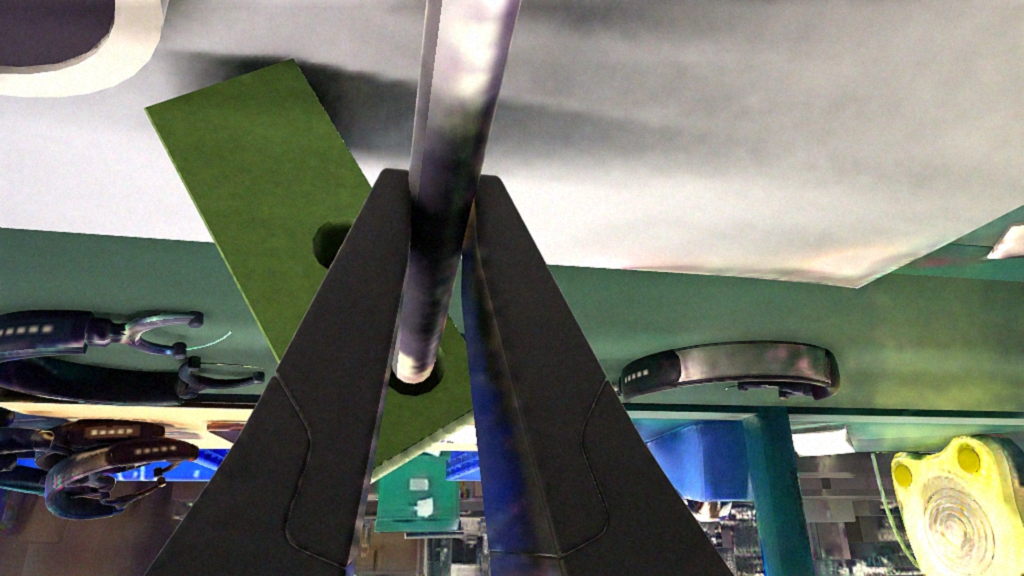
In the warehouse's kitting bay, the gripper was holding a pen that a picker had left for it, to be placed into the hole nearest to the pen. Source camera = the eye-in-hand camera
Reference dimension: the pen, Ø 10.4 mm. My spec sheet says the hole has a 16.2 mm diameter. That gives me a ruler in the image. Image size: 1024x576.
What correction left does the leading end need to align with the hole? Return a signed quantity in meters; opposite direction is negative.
-0.0005
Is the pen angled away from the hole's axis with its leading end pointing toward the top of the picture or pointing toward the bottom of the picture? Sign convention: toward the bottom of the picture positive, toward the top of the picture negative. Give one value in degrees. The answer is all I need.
6
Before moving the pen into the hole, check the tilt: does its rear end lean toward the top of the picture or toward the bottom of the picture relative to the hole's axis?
up
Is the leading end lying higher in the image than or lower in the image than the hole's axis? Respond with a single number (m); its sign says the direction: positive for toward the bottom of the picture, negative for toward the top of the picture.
0.0025
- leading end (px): (412, 365)
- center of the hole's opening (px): (413, 363)
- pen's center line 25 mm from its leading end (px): (419, 323)
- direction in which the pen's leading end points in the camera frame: [-0.19, 0.45, 0.87]
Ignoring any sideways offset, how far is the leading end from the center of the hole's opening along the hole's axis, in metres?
Hard to tell from nearly end-on: about 0.0010 to 0.0180 m. A side view would help.
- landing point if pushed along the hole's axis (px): (410, 373)
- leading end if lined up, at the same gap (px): (415, 355)
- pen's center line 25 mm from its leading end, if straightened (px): (418, 334)
